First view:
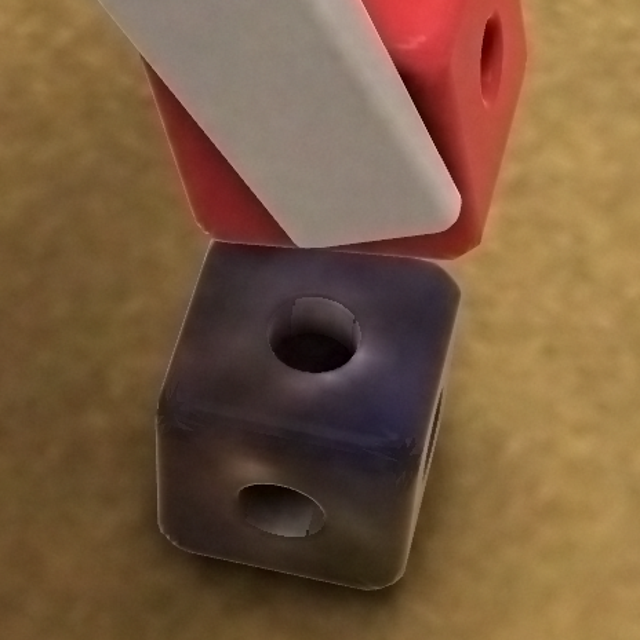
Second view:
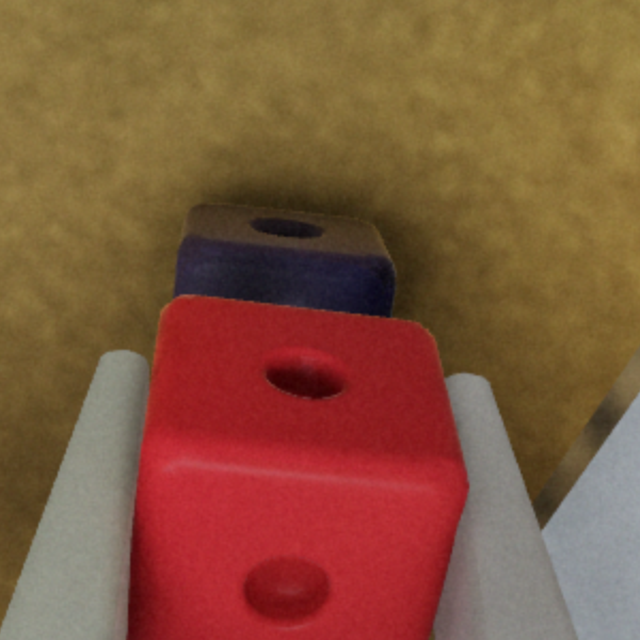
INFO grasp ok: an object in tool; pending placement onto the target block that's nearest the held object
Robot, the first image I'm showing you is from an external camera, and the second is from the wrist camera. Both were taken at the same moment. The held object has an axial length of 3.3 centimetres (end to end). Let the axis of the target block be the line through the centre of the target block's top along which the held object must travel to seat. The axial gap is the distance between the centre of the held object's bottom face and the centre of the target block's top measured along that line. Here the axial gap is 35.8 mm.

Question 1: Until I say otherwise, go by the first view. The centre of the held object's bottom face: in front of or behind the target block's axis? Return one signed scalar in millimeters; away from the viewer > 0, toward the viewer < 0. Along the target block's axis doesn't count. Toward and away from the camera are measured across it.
-0.1

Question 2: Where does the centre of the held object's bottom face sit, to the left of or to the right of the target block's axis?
Right

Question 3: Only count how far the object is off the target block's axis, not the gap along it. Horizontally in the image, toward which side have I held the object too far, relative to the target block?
The right.

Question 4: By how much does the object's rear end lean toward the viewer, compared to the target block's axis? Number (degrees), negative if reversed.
-1

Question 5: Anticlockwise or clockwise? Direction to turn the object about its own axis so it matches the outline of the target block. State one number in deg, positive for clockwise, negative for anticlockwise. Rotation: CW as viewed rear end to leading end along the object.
-1

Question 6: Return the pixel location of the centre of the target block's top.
(314, 332)

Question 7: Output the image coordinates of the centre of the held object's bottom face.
(368, 152)

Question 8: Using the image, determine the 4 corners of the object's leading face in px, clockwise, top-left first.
(271, 44), (532, 60), (476, 271), (199, 248)

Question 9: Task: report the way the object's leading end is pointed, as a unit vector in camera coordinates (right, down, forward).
[0.13, 0.59, 0.80]

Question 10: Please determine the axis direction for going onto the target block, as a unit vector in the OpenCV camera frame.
[-0.09, 0.57, 0.82]

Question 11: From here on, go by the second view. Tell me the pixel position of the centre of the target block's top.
(276, 359)

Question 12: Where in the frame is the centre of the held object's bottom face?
(282, 413)

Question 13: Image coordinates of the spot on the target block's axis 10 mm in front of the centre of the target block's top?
(278, 381)

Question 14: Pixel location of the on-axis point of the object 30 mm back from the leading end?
(286, 572)

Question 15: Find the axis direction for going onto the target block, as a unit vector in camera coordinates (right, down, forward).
[-0.02, -0.28, 0.96]

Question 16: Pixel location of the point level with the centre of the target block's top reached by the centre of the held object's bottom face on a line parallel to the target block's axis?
(276, 328)

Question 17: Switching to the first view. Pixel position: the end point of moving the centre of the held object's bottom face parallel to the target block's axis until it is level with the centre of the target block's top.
(352, 335)

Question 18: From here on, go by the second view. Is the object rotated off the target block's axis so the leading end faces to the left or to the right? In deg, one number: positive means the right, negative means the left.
1

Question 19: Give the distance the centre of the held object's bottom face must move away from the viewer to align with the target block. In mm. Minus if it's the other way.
5.0

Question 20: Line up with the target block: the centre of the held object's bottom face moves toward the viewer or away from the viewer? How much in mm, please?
Away, 5.0 mm
